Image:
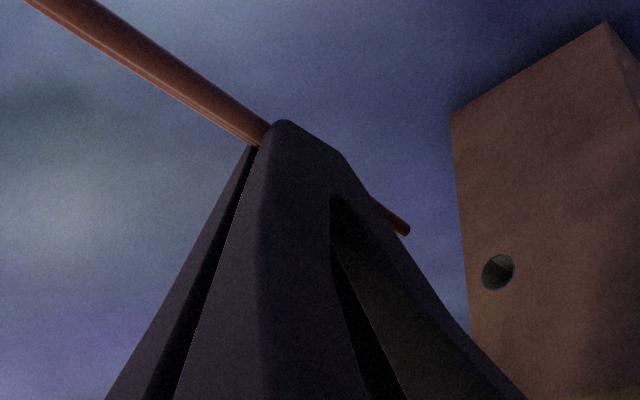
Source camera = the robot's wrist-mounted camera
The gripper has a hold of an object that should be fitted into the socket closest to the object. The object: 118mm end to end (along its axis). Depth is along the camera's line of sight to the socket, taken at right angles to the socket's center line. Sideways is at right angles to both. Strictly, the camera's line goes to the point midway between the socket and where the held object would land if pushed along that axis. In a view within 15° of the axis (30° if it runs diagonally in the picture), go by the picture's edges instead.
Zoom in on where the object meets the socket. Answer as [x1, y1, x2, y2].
[380, 210, 560, 390]
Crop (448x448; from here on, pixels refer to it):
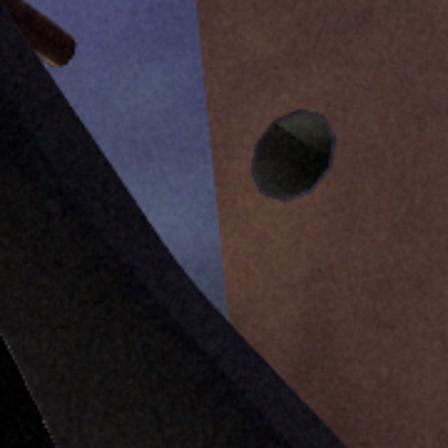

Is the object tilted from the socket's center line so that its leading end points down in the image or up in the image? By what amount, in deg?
0 degrees

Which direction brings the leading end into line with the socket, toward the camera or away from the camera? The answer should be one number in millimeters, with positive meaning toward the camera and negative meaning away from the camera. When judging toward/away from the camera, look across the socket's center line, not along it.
0.2

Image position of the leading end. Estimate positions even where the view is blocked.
x=61, y=51

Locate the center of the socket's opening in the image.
x=292, y=155

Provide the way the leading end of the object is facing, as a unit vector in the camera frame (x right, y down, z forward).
[0.69, 0.44, 0.57]

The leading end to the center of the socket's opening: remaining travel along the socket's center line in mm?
26.3 mm

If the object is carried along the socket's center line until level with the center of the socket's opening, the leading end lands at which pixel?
x=265, y=190

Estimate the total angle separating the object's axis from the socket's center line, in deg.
3 degrees
